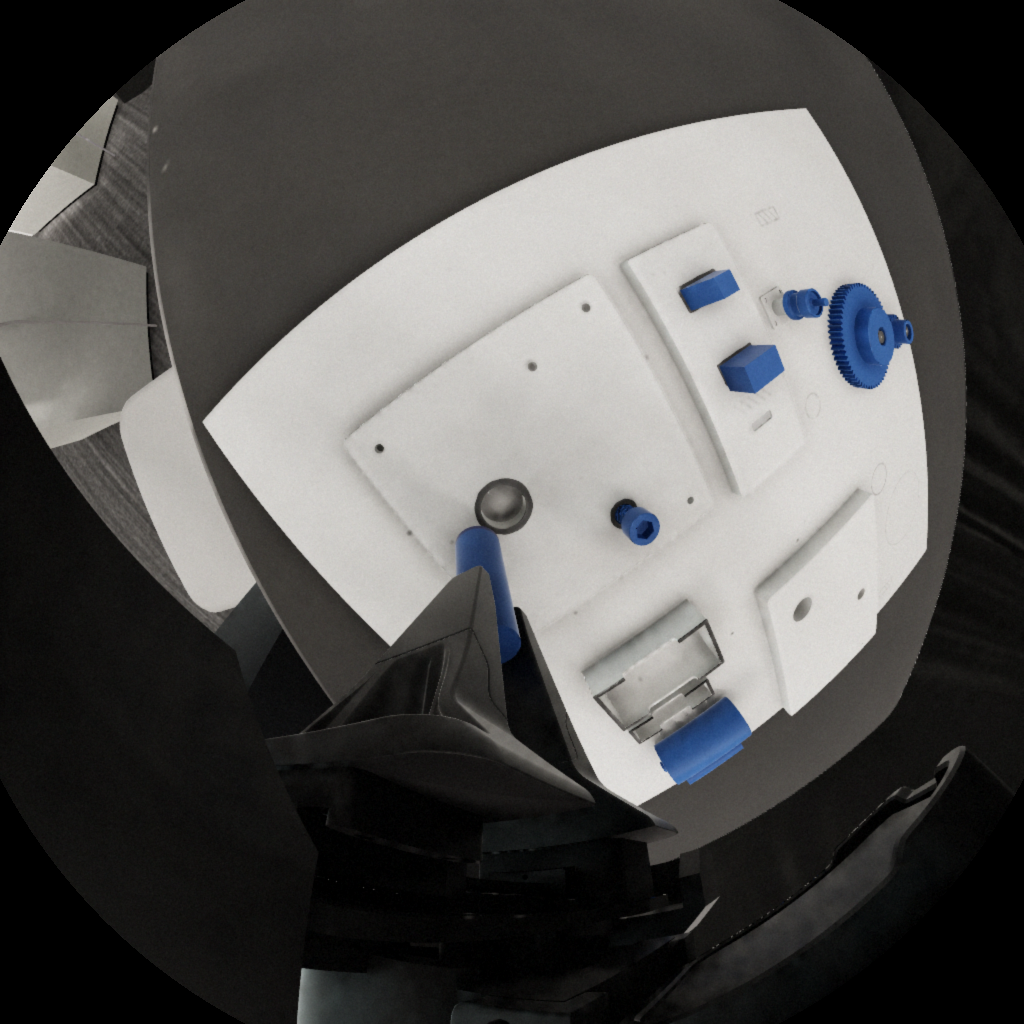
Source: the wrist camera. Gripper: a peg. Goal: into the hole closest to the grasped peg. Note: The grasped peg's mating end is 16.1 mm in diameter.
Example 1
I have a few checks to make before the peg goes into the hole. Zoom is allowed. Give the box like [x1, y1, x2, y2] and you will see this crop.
[370, 450, 550, 630]
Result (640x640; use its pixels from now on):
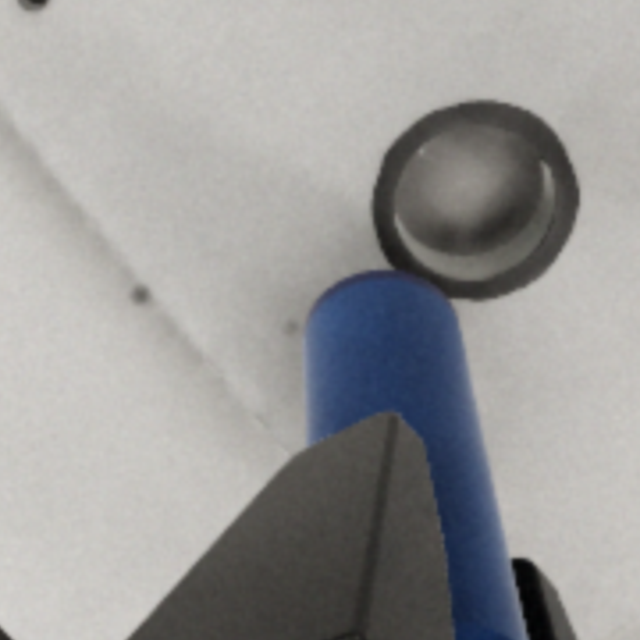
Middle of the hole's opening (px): (475, 204)
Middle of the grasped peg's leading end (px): (381, 335)
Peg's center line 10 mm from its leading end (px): (388, 391)
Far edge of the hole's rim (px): (495, 278)
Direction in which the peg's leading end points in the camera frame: [-0.14, -0.46, 0.87]
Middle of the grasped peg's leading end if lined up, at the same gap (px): (486, 229)
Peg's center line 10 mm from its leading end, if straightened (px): (388, 376)
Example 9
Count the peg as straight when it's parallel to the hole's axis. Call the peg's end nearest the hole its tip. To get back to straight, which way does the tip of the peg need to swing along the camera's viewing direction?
Away from the camera
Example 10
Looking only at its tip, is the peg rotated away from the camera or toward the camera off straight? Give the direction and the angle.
Toward the camera, 9°
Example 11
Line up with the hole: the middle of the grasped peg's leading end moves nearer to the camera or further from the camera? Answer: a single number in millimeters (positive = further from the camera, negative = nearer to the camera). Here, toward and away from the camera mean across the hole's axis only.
-8
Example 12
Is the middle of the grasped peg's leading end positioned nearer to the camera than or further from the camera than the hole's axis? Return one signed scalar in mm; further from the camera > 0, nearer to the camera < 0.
8
